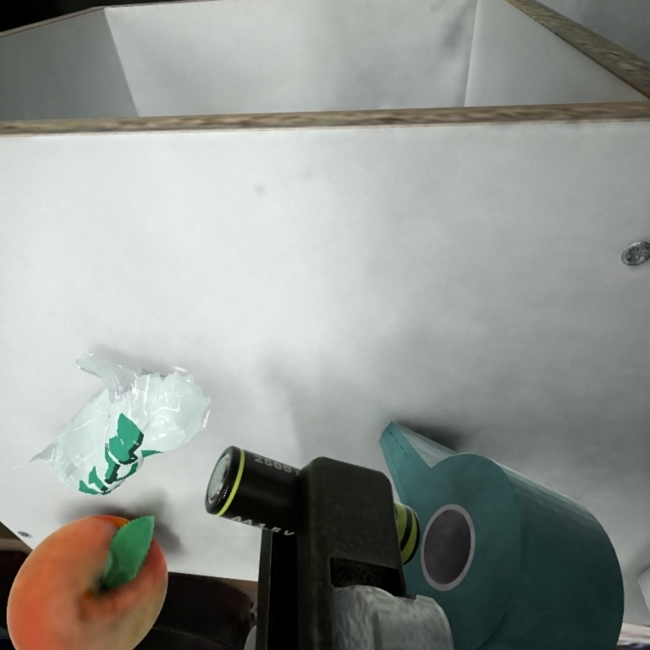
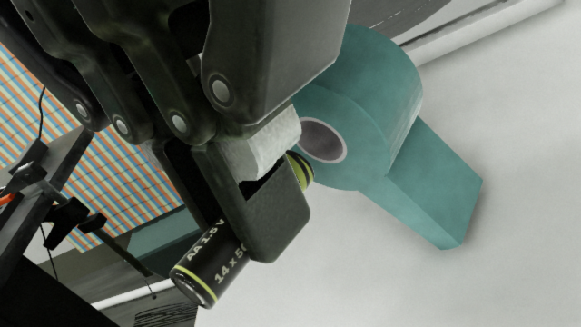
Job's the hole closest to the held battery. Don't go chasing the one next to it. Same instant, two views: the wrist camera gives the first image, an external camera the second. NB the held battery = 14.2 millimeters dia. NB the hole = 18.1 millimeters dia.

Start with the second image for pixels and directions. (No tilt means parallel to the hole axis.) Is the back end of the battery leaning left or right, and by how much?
Left, 5°
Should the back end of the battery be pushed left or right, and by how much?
Right, 5°
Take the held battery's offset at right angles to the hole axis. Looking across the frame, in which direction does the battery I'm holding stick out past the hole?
To the left.
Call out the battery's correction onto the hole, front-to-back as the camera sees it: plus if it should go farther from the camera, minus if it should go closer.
+1 mm
